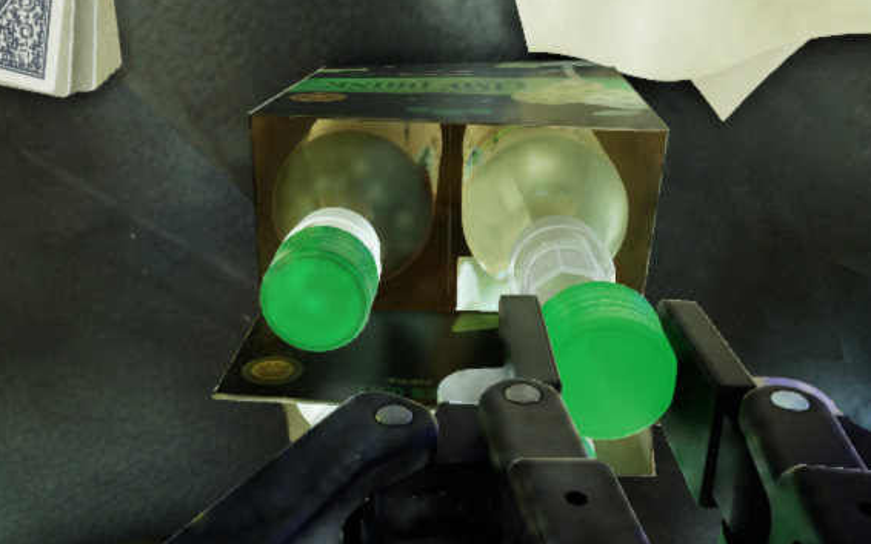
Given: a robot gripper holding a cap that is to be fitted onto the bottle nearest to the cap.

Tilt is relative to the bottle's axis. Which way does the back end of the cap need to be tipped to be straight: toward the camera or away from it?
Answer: The back end needs to be tipped toward the camera.
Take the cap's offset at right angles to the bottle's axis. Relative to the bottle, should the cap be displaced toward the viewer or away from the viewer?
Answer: Away from the viewer
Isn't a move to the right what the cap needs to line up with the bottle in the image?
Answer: No
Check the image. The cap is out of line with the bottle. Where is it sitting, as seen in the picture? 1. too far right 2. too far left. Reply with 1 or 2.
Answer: 1
